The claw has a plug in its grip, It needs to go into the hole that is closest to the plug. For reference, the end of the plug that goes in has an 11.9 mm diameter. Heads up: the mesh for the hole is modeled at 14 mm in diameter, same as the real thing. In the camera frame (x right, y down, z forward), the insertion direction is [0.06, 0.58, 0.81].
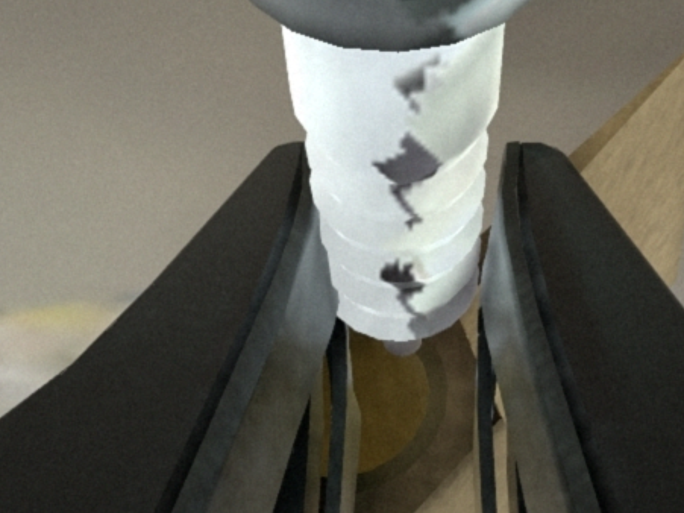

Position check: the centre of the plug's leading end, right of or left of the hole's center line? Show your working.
Leading end at (402, 339), hole at (340, 395)
Gap along the axis ≈ 5.3 mm
Pushed straight in, it lands at (408, 373)
Its miss has a component of 71.7 px right
Scale that way ≈ 12.58 px/mm
Offset = 71.7 / 12.58 = 5.7 mm
=> Right
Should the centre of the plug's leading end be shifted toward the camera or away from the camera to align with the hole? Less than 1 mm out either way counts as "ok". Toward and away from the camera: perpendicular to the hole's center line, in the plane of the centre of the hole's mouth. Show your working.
Leading end at (402, 339), hole at (340, 395)
Gap along the axis ≈ 5.3 mm
Pushed straight in, it lands at (408, 373)
Its miss has a component of 4.8 px away from the camera
Scale that way ≈ 10.88 px/mm
Offset = 4.8 / 10.88 = 0.4 mm
=> ok
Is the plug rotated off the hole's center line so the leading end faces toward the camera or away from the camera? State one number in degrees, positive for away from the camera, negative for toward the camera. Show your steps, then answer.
If it were straight, the plug would be seen about 32° from end-on
It's seen about 31° from end-on
Its back end leans 32 - 31 = 1° toward the camera, so its leading end points away from the camera
=> 1
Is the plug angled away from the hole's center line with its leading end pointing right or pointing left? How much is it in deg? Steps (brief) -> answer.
Leading end at (402, 339)
30 mm back along its center line: (394, 66)
If it were straight, that would be at (348, 61)
The difference has a component of 43.2 px right
At about 17.79 px/mm, that's 43.2 / 17.79 = 2.4 mm
Its back end leans asin(2.4 / 30) = 5° that way, so its leading end points left
=> Left, 5 degrees
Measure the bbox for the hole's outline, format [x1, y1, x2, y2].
[253, 321, 428, 477]
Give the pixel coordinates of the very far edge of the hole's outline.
(324, 323)
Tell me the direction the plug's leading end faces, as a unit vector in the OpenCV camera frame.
[-0.03, 0.57, 0.82]
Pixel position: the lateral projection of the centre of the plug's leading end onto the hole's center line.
(330, 362)
